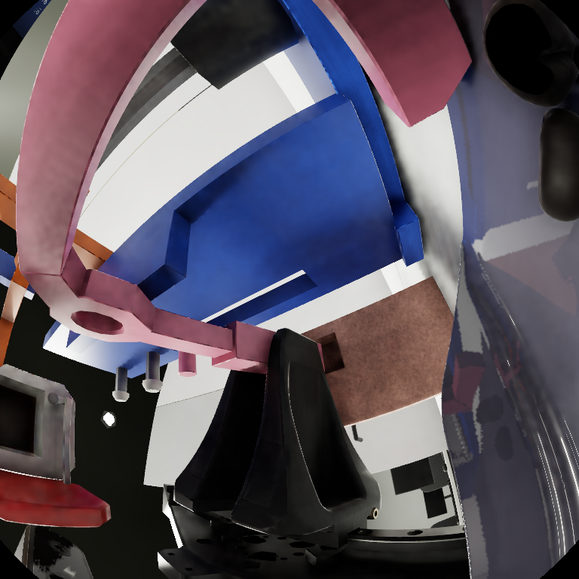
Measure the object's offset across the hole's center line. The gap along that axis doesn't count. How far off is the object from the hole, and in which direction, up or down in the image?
4 mm down
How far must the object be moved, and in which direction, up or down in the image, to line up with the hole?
4 mm up
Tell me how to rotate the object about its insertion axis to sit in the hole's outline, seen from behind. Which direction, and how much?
Counterclockwise, 7 degrees
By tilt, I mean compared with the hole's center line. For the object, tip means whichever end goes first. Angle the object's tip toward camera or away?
away
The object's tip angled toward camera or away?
toward
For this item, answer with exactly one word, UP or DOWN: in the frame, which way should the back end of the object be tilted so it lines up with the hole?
UP
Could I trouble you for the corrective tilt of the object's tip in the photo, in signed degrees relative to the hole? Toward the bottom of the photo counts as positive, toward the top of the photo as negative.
+10°
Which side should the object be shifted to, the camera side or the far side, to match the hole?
The camera side, 2 mm.
